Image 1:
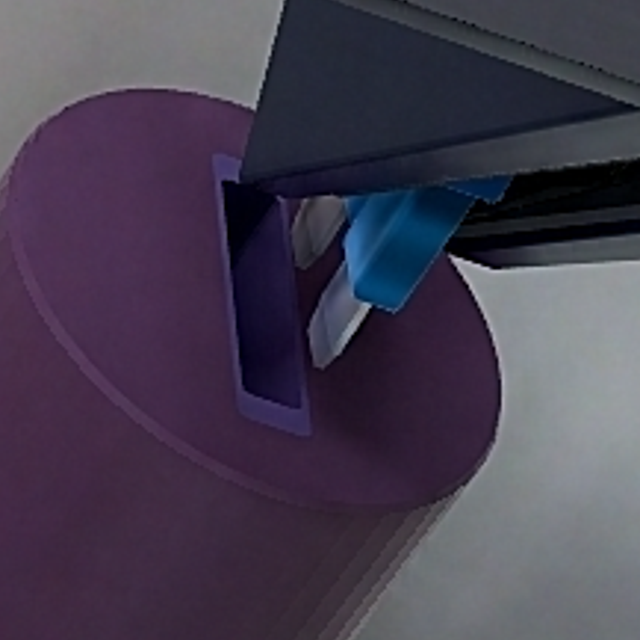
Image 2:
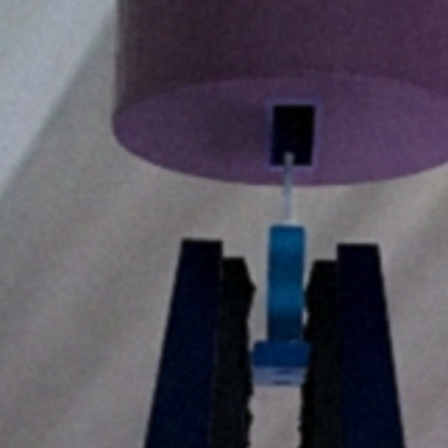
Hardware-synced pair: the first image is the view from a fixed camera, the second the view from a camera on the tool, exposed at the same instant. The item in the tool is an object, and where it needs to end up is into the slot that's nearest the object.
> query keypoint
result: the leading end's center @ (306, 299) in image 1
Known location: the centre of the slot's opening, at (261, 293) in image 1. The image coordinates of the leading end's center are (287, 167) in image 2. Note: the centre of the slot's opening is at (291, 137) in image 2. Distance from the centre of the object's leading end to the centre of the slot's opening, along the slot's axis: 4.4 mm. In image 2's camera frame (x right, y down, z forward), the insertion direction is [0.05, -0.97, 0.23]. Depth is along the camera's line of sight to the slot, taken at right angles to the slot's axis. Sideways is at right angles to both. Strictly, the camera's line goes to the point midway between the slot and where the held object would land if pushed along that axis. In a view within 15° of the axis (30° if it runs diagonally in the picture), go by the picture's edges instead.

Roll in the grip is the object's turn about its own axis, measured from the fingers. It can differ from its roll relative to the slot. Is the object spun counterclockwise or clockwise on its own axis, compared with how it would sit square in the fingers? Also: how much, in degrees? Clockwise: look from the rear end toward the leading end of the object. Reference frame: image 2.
0 degrees
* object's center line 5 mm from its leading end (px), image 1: (345, 238)
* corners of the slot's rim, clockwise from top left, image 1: (221, 176), (279, 196), (302, 411), (242, 392)
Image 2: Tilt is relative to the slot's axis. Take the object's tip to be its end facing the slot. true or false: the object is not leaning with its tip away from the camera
true
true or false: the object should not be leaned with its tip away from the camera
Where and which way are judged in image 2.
false
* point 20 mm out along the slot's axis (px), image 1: (421, 68)
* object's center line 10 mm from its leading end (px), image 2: (285, 278)
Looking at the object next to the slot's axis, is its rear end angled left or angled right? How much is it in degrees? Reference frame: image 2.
0 degrees
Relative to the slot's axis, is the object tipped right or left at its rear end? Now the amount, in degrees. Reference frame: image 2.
0 degrees
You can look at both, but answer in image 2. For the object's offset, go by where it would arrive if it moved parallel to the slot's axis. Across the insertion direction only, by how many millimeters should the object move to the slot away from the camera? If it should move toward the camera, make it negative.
+4.5 mm
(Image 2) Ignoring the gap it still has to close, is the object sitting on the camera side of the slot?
Yes
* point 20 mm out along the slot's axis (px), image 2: (286, 348)
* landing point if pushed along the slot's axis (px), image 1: (271, 348)
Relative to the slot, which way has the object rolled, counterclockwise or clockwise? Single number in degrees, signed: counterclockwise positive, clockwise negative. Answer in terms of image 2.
-1
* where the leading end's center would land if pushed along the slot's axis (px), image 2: (288, 121)
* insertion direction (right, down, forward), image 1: [-0.49, 0.67, 0.56]
